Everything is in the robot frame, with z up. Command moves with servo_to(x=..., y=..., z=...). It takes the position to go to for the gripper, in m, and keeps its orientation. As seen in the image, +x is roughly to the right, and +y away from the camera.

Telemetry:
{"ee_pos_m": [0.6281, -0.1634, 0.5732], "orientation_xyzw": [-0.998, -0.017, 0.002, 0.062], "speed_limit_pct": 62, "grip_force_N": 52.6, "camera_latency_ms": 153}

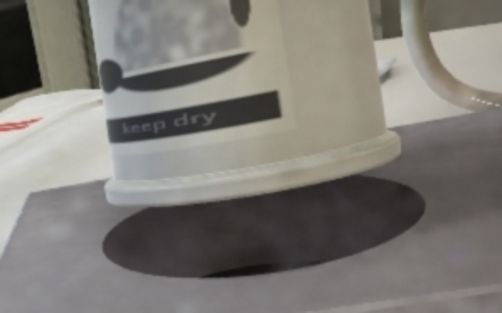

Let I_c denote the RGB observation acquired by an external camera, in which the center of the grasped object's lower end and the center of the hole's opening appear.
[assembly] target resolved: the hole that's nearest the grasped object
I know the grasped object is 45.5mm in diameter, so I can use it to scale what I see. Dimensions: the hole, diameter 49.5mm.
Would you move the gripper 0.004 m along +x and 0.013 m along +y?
servo_to(x=0.6321, y=-0.1504, z=0.5732)
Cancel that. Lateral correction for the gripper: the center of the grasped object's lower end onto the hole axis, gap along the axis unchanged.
servo_to(x=0.6282, y=-0.1665, z=0.5732)
